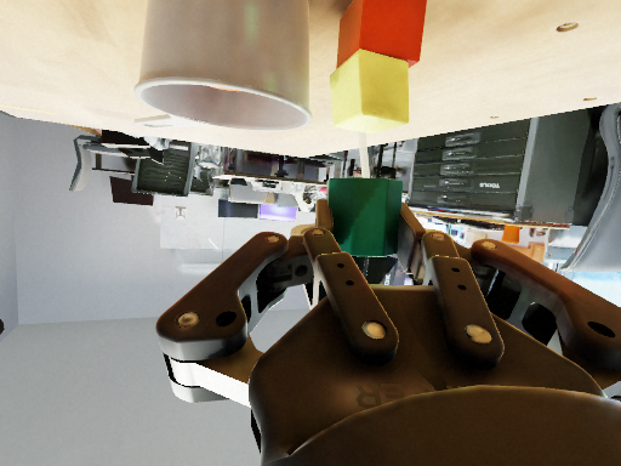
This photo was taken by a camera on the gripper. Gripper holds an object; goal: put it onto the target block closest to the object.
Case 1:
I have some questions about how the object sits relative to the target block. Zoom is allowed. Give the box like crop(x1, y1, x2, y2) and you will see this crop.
crop(260, 40, 520, 300)
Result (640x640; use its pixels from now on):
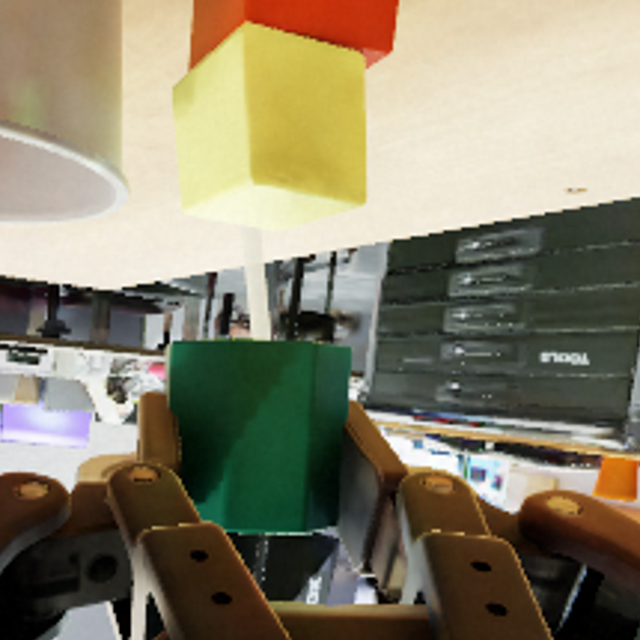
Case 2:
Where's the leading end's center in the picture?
(255, 345)
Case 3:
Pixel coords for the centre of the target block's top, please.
(268, 212)
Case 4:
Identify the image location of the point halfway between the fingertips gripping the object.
(244, 434)
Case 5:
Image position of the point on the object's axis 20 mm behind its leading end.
(250, 439)
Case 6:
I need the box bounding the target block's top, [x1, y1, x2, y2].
[179, 185, 369, 233]
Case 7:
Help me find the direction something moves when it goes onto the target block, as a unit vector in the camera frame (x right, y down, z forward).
[0.08, -0.99, -0.13]
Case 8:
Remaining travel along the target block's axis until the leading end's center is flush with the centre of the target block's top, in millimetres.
29.5 mm
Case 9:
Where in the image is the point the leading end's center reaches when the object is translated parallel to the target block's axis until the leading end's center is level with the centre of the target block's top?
(270, 203)
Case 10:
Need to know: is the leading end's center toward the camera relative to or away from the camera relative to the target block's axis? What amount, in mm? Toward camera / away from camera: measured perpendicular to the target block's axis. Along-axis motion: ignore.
Unclear from this view: probably between 17.0 mm toward and 5.0 mm toward. I'd look again from closer, or from another side.
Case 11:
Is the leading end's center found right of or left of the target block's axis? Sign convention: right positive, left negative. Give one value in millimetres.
0.2
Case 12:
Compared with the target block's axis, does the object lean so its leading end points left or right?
Left
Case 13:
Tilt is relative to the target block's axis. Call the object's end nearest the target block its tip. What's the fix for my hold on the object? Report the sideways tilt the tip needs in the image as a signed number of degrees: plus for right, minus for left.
3°
